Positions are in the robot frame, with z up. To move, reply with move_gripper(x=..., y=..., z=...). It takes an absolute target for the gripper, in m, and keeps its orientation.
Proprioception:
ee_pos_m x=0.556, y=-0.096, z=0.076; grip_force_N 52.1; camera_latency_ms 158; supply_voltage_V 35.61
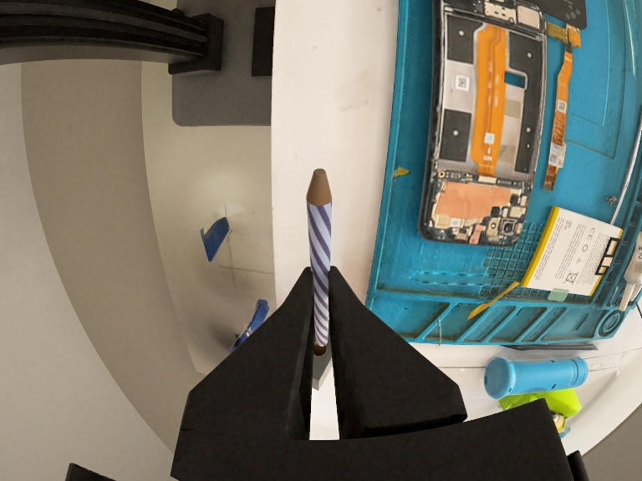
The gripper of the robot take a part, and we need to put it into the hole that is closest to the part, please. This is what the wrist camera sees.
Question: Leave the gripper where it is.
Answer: move_gripper(x=0.556, y=-0.096, z=0.076)
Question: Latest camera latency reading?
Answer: 158 ms
